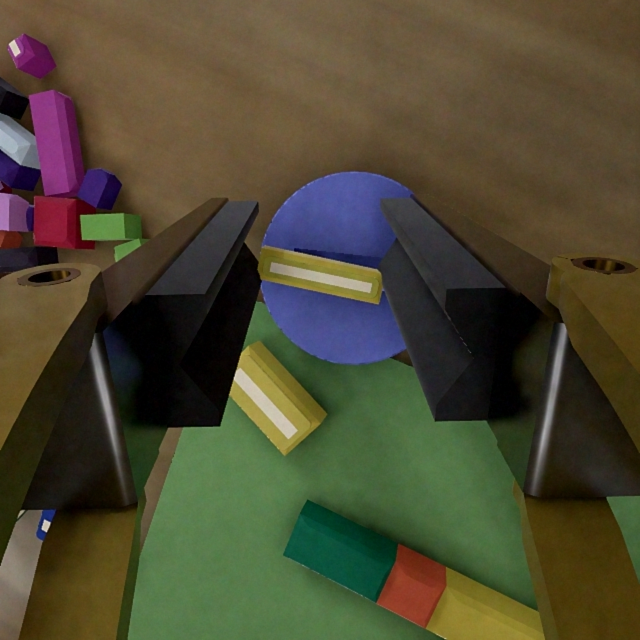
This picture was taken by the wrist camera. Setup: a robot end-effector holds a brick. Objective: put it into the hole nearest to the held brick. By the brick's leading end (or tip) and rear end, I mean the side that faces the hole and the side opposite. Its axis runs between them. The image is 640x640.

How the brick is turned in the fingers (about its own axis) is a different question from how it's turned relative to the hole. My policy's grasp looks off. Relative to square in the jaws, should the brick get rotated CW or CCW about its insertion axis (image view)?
CCW
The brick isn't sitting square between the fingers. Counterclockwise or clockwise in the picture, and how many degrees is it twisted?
Clockwise, 13.2°
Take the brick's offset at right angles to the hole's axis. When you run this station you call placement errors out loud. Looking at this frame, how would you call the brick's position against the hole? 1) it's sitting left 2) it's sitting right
1
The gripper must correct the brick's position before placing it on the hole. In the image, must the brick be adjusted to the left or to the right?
To the right
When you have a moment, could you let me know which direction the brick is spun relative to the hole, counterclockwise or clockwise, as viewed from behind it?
Clockwise
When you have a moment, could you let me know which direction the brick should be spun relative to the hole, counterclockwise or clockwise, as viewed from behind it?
Counterclockwise
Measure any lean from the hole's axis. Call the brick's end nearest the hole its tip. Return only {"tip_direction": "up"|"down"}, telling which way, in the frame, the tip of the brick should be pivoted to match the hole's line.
{"tip_direction": "down"}
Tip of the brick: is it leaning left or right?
Left.
